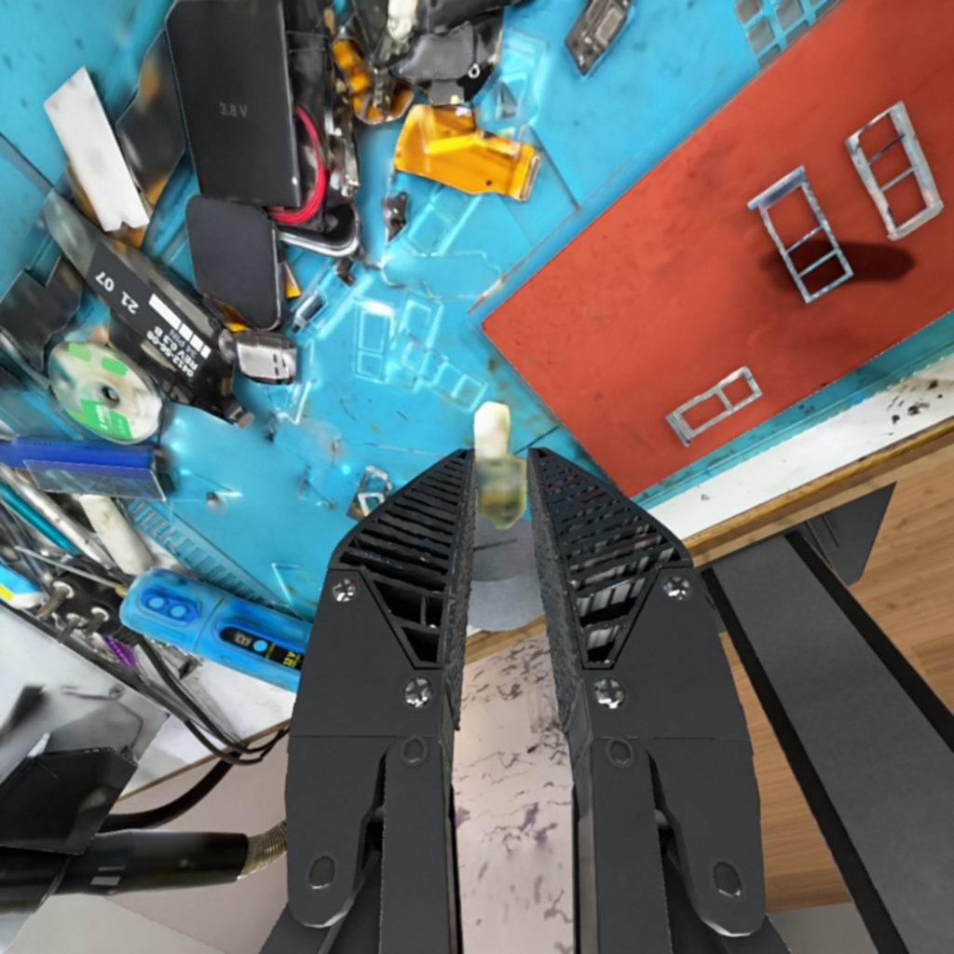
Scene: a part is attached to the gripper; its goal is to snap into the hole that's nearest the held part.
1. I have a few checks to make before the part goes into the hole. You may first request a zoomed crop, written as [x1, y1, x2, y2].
[380, 370, 610, 600]
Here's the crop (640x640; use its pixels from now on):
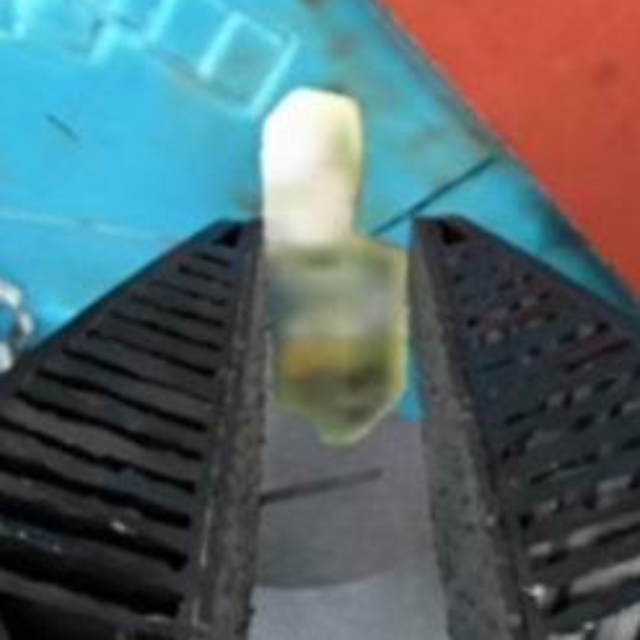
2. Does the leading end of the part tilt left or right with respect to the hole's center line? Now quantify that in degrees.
right, 1 degree
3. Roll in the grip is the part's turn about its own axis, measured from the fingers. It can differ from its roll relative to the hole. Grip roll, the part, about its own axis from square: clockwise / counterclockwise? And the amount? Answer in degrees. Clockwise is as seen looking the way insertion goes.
counterclockwise, 3 degrees
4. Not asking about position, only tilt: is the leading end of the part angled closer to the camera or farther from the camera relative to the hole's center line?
farther
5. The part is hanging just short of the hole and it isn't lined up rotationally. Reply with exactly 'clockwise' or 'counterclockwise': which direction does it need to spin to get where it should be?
counterclockwise
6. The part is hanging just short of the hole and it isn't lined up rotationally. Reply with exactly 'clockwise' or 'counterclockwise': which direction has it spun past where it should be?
clockwise
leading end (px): (346, 441)
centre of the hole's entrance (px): (315, 487)
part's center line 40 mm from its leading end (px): (298, 139)
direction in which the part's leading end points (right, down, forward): [0.15, 0.80, 0.58]
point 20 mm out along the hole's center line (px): (292, 344)
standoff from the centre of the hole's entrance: 6 mm
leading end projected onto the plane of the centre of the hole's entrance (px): (352, 482)
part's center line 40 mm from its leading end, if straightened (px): (299, 119)
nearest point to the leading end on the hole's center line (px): (309, 446)
